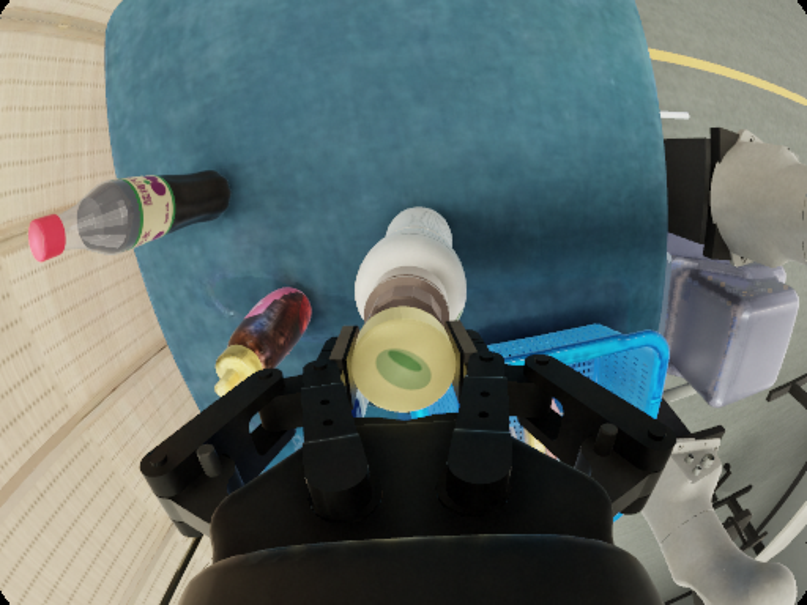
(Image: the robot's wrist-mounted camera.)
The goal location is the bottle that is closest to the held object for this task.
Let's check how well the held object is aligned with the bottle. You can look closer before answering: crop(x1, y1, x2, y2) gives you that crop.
crop(320, 280, 490, 450)
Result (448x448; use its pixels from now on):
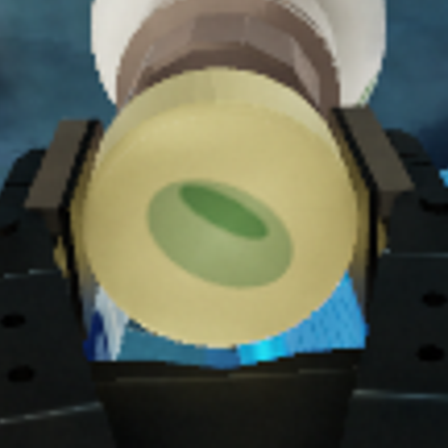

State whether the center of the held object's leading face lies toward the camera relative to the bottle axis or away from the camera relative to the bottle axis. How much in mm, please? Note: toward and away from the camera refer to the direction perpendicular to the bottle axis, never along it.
Away, 4 mm

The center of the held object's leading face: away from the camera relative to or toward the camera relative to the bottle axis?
Away

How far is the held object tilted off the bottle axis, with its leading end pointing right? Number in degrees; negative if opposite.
-5

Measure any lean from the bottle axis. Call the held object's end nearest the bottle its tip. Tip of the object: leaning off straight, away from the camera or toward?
Away

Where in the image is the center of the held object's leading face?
(218, 184)

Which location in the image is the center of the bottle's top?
(221, 135)

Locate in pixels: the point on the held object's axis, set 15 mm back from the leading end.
(220, 226)

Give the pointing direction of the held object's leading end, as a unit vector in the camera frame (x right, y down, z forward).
[-0.02, -0.27, 0.96]

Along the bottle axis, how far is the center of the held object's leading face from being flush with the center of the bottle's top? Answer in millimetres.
10 mm
